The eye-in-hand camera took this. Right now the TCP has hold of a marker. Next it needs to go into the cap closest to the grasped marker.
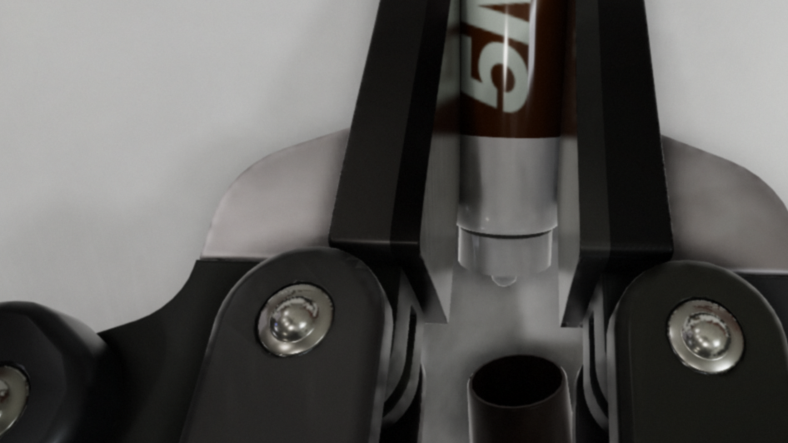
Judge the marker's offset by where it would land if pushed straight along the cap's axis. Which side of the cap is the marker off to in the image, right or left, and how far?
Left, 1 mm

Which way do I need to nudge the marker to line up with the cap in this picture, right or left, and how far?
Right, 1 mm

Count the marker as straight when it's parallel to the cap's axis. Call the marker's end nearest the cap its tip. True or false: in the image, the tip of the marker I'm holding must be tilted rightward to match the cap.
True

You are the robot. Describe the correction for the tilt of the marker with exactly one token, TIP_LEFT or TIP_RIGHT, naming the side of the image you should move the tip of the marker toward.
TIP_RIGHT

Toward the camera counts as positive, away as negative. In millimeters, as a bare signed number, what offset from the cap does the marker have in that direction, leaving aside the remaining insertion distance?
2

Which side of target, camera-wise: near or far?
Near.
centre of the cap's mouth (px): (516, 378)
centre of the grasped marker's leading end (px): (504, 285)
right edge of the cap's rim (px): (562, 374)
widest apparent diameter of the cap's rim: 91 px
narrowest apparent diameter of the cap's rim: 51 px
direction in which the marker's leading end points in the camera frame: [-0.03, 0.97, 0.24]

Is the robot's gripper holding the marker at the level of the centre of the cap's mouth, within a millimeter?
no
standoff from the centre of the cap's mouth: 0.017 m
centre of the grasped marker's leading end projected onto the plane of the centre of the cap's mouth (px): (513, 386)
